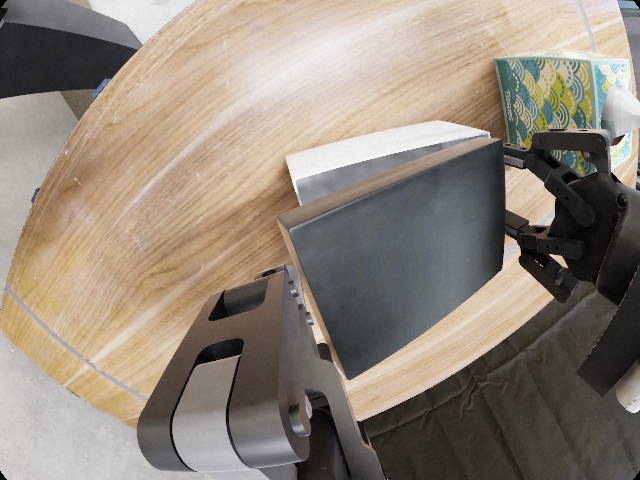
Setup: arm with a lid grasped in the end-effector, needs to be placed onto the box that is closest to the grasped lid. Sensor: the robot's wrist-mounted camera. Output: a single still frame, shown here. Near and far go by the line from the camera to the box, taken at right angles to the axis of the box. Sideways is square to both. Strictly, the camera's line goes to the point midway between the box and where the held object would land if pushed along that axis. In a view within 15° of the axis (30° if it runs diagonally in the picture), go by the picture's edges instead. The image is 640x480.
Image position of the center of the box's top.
(412, 218)

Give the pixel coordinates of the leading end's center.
(416, 246)

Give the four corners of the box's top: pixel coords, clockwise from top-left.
(290, 178), (489, 131), (486, 246), (329, 301)

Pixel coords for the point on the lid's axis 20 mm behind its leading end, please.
(437, 256)

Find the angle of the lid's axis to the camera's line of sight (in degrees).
48°

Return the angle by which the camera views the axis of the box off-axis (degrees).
37°

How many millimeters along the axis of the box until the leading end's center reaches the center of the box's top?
29.9 mm

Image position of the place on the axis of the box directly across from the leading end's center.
(431, 236)

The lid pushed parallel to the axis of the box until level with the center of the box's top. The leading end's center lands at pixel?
(399, 226)

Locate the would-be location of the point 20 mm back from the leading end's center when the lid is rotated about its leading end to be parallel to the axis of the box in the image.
(430, 262)

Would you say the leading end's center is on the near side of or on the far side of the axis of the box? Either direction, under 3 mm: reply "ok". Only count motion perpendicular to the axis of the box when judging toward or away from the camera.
near side

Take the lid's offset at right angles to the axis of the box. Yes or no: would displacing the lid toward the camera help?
No

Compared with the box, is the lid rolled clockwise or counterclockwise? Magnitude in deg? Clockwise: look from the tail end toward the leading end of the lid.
counterclockwise, 1°

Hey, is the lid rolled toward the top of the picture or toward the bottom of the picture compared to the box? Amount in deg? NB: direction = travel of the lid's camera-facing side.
down, 1°

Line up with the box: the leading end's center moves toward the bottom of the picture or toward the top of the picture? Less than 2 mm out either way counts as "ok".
up

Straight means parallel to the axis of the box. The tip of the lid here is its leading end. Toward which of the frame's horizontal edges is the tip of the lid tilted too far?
Toward the bottom edge

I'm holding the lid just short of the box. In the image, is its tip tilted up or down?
Down

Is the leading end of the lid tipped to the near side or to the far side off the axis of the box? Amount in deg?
near side, 5°
